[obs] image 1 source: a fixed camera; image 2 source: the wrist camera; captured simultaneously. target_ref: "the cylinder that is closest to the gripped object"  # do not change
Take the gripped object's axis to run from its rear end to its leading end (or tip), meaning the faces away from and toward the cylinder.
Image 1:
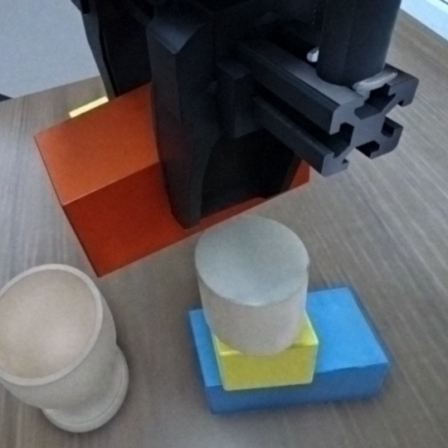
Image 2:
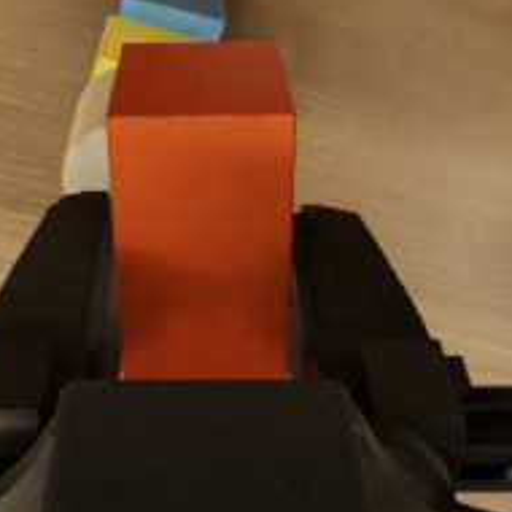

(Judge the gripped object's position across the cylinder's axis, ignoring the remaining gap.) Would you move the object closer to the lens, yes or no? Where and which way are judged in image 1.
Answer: Yes
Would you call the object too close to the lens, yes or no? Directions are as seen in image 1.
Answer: No
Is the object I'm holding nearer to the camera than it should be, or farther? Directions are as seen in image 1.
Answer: It's farther than it should be.
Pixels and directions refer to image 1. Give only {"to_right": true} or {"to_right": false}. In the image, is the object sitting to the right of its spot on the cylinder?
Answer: {"to_right": false}
